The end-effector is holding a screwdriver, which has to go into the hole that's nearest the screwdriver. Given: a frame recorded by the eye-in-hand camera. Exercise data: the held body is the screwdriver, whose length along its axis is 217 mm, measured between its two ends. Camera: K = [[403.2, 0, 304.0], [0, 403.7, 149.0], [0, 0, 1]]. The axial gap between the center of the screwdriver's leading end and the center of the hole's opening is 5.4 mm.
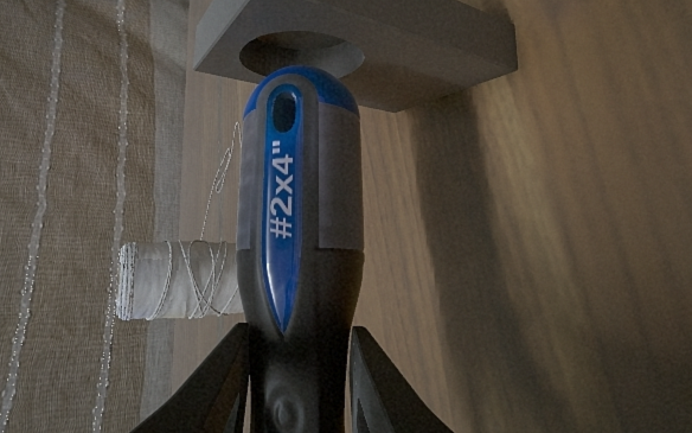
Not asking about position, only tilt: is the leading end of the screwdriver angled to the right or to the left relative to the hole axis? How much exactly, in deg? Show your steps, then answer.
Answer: Leading end at (301, 74)
50 mm back along its center line: (299, 242)
If it were straight, that would be at (296, 243)
The difference has a component of 2.7 px to the right
At about 3.66 px/mm, that's 2.7 / 3.66 = 0.7 mm
Its rear end leans asin(0.7 / 50) = 1° that way, so its leading end points to the left
So: Left, 1°
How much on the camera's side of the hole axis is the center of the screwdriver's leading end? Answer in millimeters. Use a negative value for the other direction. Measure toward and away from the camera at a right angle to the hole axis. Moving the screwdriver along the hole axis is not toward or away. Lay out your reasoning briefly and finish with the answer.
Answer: Leading end at (301, 74), hole at (301, 60)
Gap along the axis ≈ 5.4 mm
Pushed straight in, it lands at (302, 57)
Its miss has a component of 2.7 px nearer to the camera
Scale that way ≈ 1.35 px/mm
Offset = 2.7 / 1.35 = 2.0 mm
So: 2.0
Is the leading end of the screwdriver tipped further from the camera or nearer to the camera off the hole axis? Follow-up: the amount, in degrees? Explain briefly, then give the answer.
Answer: If it were straight, the screwdriver would be seen about 68° from end-on
It's seen about 62° from end-on
Its rear end leans 68 - 62 = 6° nearer to the camera, so its leading end points further from the camera
So: Further, 6°
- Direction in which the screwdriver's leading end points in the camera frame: [0.01, -0.95, 0.31]
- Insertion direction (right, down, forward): [0.03, -0.98, 0.20]
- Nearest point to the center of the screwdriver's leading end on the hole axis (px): (300, 76)
